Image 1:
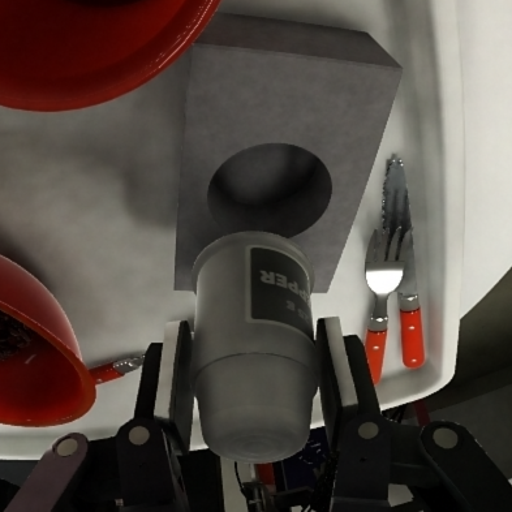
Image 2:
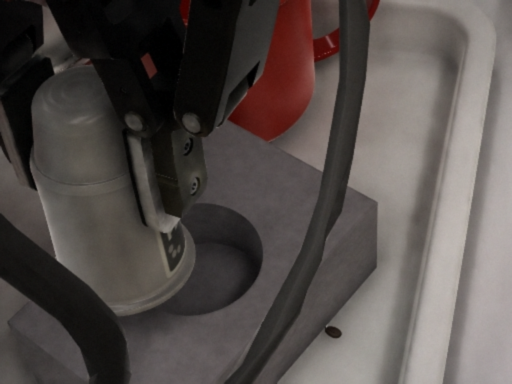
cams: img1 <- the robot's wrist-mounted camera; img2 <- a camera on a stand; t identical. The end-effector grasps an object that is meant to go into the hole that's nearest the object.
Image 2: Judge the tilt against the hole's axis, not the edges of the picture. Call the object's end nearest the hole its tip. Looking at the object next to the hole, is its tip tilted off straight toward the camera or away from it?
Its tip is tilted off toward the camera.
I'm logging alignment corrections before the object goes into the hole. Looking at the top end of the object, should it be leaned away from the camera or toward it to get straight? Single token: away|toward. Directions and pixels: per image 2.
toward
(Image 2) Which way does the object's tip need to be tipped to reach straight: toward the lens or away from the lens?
Away from the lens, by 8.4°.
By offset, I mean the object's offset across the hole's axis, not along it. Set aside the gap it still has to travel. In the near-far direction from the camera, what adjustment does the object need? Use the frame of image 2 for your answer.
Move it farther from the camera.
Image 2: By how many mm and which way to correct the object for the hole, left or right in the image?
22.9 mm right
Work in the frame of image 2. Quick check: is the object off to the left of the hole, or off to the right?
It's off to the left.
